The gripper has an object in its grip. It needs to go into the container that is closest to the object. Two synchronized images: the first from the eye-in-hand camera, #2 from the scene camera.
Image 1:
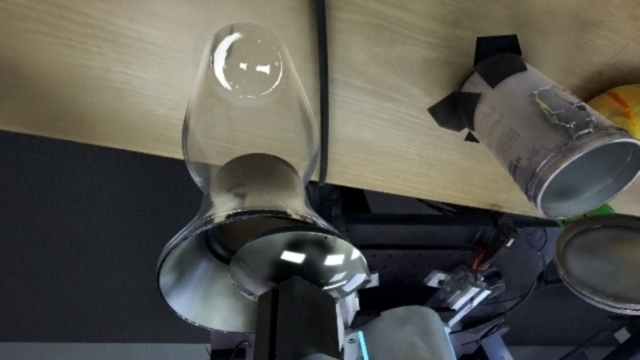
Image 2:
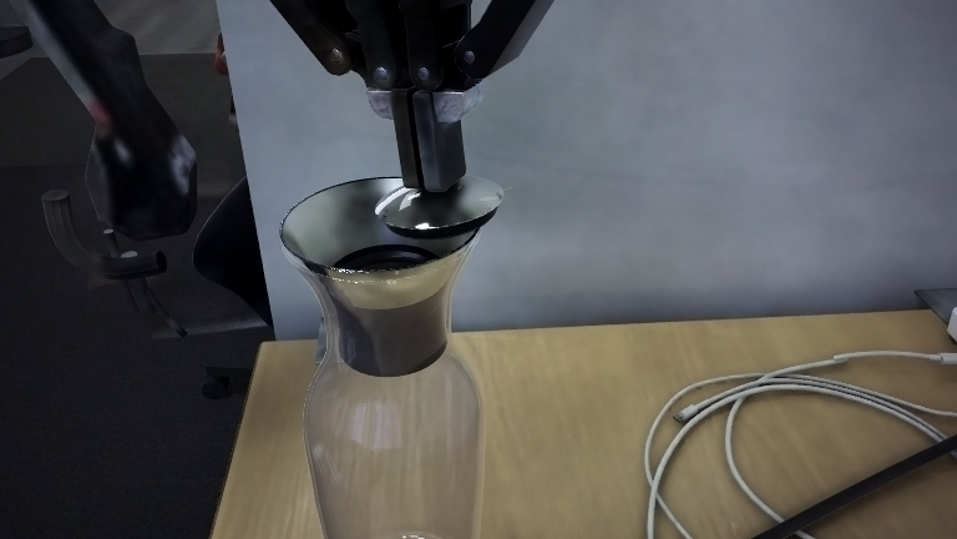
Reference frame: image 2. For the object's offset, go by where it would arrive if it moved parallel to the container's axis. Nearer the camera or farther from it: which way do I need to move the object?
Farther from it.
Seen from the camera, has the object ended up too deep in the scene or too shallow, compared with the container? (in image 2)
Too shallow
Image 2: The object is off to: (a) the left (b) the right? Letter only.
b
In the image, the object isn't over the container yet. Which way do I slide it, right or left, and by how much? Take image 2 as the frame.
Left, 24.4 mm
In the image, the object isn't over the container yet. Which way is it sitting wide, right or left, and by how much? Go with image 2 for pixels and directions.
Right, 24.4 mm
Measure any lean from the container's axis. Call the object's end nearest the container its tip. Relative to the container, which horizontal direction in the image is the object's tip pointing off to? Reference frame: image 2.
Right
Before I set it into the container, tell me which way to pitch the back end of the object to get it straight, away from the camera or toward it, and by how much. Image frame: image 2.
Toward the camera by 5.2°
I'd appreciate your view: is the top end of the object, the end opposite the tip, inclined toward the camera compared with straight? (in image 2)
No
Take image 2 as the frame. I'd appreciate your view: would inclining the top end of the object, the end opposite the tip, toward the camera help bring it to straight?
Yes
